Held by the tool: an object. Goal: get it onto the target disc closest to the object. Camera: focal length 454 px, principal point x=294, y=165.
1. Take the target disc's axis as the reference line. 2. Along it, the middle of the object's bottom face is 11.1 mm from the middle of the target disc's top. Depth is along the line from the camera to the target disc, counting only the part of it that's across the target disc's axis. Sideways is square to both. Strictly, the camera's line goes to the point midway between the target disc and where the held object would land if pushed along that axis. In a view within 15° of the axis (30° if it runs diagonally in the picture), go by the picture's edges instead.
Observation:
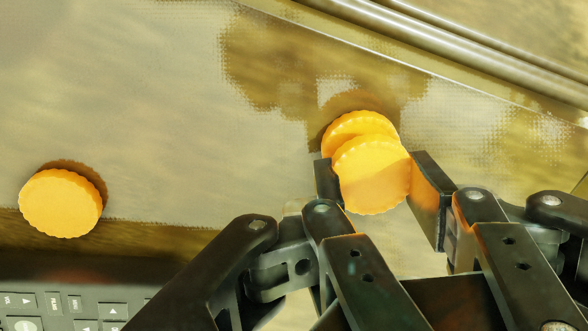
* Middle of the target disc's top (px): x=362, y=153
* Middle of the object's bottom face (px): x=368, y=170
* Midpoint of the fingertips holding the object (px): x=369, y=178
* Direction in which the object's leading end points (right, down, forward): [-0.05, -0.49, 0.87]
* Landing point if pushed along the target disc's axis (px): x=363, y=156
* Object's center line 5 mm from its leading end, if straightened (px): x=371, y=177
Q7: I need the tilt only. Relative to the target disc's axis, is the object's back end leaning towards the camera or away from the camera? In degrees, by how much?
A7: 1° towards
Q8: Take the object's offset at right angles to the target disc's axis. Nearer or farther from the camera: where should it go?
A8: nearer
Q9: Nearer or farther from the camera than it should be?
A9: farther
